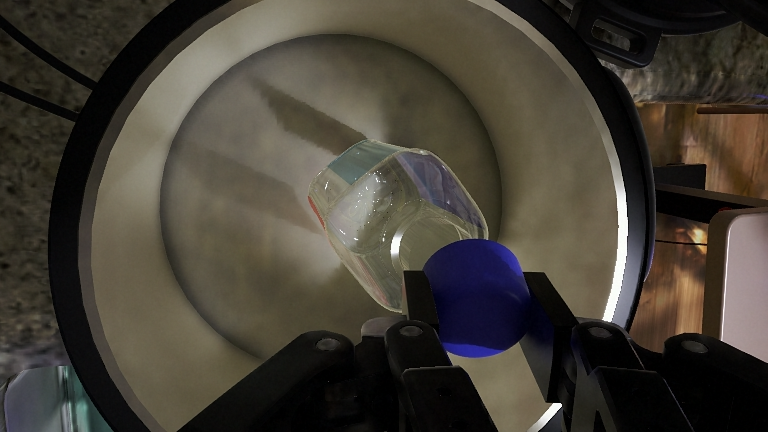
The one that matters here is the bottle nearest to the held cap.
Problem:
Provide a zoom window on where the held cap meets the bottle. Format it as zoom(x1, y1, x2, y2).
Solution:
zoom(400, 210, 570, 380)
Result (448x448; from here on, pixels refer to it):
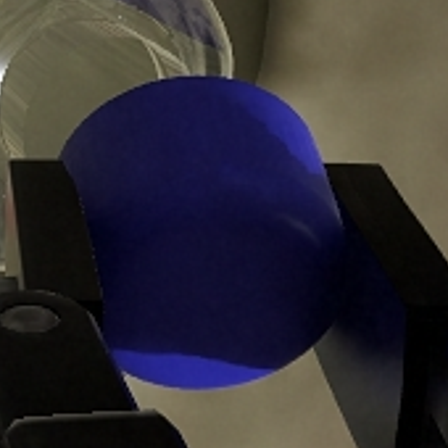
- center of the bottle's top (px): [115, 131]
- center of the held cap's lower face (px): [184, 184]
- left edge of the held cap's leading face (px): [51, 177]
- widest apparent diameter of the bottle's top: 189 px
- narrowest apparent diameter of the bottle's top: 175 px
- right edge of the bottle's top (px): [206, 126]
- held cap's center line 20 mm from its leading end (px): [214, 303]
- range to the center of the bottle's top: 19.8 cm
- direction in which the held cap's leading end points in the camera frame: [-0.02, -0.53, 0.85]
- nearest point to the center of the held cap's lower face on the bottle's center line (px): [182, 185]
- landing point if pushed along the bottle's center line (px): [117, 130]
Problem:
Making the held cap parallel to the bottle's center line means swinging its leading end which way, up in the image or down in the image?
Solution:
down
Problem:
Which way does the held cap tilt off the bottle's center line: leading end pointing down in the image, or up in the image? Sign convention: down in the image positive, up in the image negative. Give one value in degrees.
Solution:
-22
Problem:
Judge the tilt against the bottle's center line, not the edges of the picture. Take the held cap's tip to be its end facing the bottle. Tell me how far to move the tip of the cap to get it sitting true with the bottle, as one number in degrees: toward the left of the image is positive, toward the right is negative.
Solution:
9°
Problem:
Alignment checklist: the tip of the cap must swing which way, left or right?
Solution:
left
